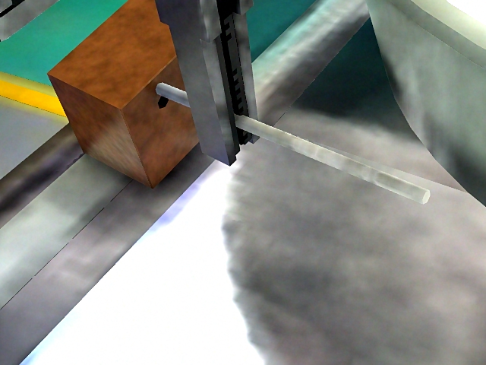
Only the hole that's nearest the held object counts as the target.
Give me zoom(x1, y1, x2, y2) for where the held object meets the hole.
zoom(120, 40, 220, 140)
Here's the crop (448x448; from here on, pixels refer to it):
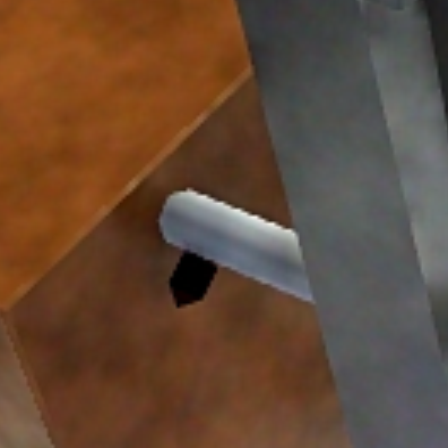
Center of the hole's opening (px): (193, 276)
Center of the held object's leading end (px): (178, 215)
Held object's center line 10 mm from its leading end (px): (271, 254)
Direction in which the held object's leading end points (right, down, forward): [-0.76, -0.34, 0.56]
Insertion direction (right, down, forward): [-0.76, -0.38, 0.52]
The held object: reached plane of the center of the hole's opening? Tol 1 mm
Yes
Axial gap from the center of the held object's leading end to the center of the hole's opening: 0.3 mm
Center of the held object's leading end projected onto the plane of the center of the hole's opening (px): (175, 214)
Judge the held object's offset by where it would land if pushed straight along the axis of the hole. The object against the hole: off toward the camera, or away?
toward the camera
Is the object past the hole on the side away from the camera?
No
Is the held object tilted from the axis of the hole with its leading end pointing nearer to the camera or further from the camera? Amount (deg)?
Further, 2°
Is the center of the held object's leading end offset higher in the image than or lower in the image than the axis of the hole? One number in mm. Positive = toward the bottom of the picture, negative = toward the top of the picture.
-3.7
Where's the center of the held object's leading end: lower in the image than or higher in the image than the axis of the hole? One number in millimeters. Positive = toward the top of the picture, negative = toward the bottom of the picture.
3.7
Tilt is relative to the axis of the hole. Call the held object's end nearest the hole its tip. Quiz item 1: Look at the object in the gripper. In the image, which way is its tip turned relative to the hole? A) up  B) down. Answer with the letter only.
B
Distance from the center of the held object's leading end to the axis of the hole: 6.4 mm
